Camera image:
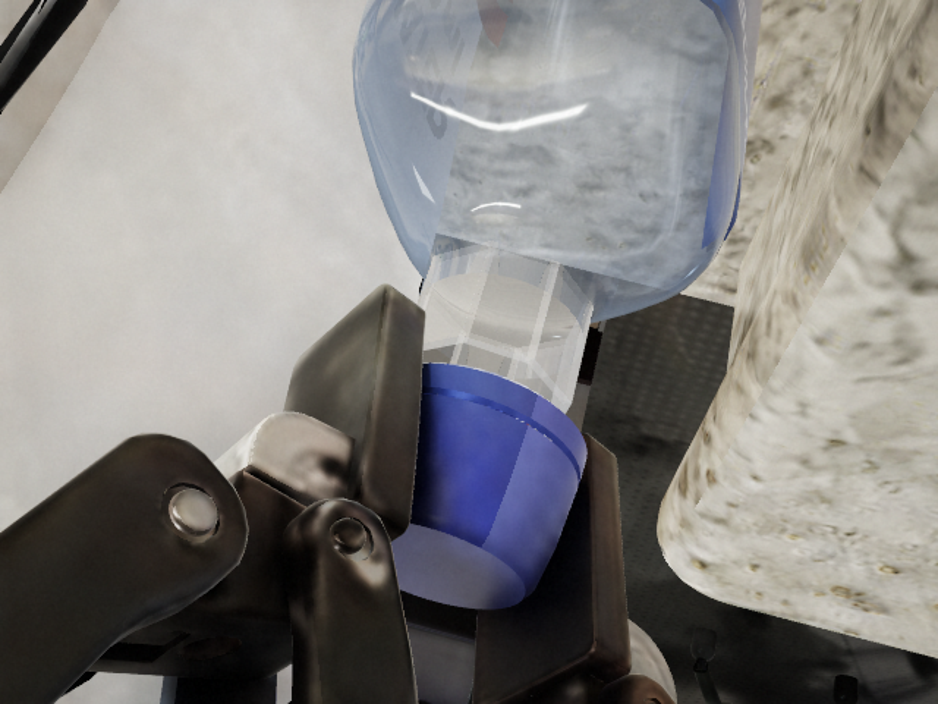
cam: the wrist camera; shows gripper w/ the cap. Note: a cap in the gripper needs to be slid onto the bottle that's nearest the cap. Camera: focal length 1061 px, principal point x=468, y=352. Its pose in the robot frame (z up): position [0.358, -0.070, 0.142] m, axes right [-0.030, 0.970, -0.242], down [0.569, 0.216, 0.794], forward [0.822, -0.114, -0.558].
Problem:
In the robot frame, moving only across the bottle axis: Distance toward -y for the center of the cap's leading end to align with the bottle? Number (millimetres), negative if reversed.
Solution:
1

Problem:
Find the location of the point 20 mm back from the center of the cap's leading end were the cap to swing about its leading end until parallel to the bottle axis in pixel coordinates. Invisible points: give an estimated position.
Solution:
x=438, y=554

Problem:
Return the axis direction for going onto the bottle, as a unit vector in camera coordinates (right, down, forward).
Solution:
[0.24, -0.79, 0.56]

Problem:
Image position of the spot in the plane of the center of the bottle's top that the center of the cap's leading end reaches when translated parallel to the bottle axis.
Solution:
x=484, y=395

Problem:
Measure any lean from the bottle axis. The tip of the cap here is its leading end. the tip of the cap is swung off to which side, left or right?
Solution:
right

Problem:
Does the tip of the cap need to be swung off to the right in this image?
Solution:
No.

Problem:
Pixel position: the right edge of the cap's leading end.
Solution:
x=586, y=458

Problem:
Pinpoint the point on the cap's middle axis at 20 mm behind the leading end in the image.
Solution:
x=433, y=555

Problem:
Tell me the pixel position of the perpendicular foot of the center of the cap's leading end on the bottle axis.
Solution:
x=471, y=422

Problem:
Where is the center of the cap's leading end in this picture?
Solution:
x=475, y=423

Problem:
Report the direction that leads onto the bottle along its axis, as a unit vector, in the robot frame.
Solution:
[0.00, 0.00, -1.00]

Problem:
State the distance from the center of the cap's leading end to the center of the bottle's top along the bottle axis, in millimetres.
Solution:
5 mm

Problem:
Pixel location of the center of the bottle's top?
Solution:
x=479, y=394

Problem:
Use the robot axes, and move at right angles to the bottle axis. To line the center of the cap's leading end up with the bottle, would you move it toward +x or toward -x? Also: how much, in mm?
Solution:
0 mm

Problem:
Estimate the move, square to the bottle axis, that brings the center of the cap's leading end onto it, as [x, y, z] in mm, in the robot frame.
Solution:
[0.0, -0.6, 0.0]

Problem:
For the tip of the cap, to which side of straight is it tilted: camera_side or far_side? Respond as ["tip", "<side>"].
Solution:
["tip", "camera_side"]

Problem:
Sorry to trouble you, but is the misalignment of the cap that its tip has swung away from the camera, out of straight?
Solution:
No

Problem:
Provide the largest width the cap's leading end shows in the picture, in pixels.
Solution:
230 px

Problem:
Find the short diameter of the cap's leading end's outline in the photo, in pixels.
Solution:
108 px

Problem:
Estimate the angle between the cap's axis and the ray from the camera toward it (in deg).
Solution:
62°

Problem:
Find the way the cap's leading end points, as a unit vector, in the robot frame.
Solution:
[-0.04, 0.03, -1.00]
